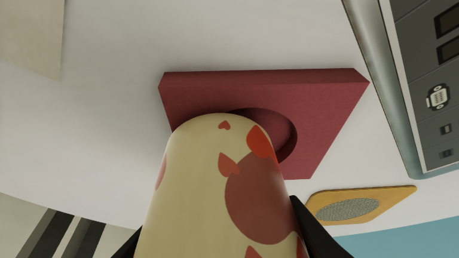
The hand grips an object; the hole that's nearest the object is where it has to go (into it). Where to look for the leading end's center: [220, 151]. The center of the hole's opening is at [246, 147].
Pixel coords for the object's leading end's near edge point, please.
[213, 111]
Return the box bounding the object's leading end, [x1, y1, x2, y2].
[168, 111, 269, 179]
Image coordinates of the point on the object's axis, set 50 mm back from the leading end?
[221, 216]
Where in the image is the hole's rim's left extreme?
[196, 150]
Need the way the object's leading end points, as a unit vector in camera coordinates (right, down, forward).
[-0.05, -0.67, 0.74]
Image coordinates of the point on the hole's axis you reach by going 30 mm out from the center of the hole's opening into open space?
[251, 180]
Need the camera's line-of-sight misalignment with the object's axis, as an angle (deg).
49°
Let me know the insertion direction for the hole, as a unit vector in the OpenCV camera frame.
[-0.04, -0.70, 0.71]
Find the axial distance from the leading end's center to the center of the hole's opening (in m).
0.004 m
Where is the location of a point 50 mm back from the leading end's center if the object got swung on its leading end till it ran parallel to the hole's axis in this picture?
[220, 218]
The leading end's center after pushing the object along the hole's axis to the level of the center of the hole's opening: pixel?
[220, 147]
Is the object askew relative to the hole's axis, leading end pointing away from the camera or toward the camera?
away
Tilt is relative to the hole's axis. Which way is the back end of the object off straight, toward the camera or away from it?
Toward the camera, by 3°.
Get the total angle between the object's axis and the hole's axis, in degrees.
3°
